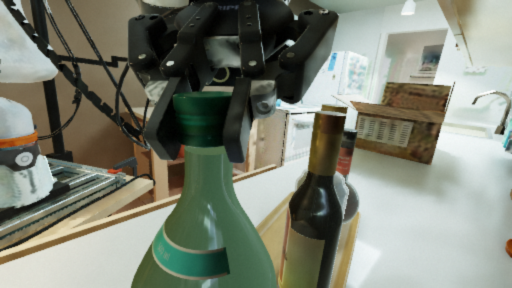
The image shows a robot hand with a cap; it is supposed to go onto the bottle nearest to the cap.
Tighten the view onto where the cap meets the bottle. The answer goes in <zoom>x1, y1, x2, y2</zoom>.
<zoom>150, 80, 250, 180</zoom>
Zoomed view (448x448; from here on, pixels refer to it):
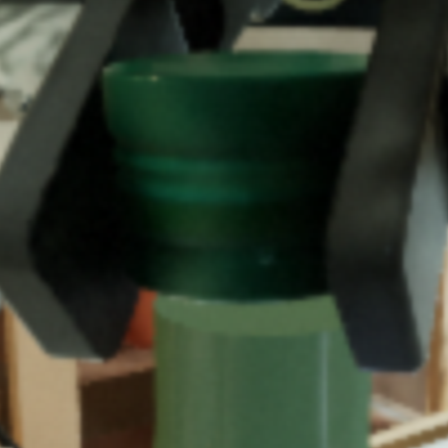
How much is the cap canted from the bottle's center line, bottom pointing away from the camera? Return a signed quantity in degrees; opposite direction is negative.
+1.2
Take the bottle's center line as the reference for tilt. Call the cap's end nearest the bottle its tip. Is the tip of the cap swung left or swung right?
It's swung right.
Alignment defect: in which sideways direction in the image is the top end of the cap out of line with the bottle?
Left
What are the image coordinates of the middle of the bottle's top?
[266, 301]
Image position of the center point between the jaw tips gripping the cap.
[201, 323]
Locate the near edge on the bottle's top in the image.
[266, 336]
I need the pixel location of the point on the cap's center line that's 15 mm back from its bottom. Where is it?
[257, 135]
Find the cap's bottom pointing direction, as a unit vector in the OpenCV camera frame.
[0.00, 0.95, 0.30]
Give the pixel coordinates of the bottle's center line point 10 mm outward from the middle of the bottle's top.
[267, 217]
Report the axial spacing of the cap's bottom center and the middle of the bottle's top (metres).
0.0044
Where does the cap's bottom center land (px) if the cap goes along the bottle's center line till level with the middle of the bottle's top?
[265, 301]
